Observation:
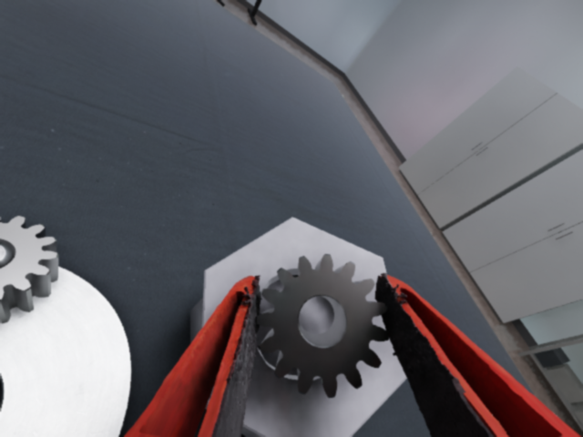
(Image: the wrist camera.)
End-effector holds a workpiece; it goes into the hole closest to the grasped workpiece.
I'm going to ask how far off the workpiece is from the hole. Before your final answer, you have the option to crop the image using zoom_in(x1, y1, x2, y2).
zoom_in(190, 227, 400, 437)
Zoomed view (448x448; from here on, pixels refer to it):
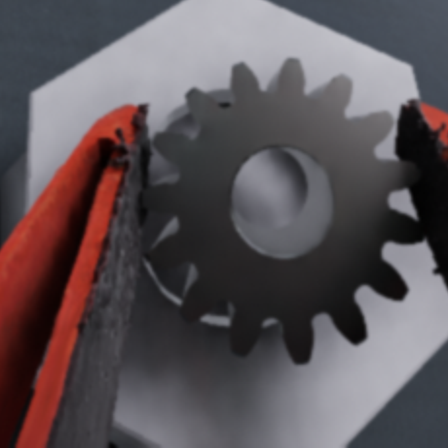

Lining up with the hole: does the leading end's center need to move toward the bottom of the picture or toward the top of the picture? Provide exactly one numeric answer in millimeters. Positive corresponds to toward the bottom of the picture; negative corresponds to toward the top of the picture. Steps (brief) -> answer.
Leading end at (268, 186), hole at (243, 197)
Gap along the axis ≈ 6.1 mm
Pushed straight in, it lands at (262, 189)
Its miss has a component of 8.4 px toward the top of the picture
Scale that way ≈ 5.29 px/mm
Offset = 8.4 / 5.29 = 1.6 mm
Answer: +1.6

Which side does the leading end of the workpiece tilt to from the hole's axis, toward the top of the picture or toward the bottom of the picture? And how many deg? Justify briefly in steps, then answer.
Leading end at (268, 186)
20 mm back along its center line: (278, 196)
If it were straight, that would be at (291, 175)
The difference has a component of 20.7 px toward the bottom of the picture
At about 6.71 px/mm, that's 20.7 / 6.71 = 3.1 mm
Its rear end leans asin(3.1 / 20) = 9° that way, so its leading end points toward the top of the picture
Answer: up, 9 degrees

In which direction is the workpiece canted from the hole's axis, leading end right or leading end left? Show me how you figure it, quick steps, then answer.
Leading end at (268, 186)
20 mm back along its center line: (278, 196)
If it were straight, that would be at (291, 175)
The difference has a component of 13.3 px left
At about 6.22 px/mm, that's 13.3 / 6.22 = 2.1 mm
Its rear end leans asin(2.1 / 20) = 6° that way, so its leading end points right
Answer: right

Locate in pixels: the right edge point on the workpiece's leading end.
(379, 188)

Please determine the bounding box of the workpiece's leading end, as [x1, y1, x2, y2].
[159, 76, 378, 309]

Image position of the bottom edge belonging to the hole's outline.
(245, 329)

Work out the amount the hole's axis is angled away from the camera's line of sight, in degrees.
9 degrees

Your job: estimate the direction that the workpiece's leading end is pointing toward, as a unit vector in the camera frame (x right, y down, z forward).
[0.01, 0.28, 0.96]
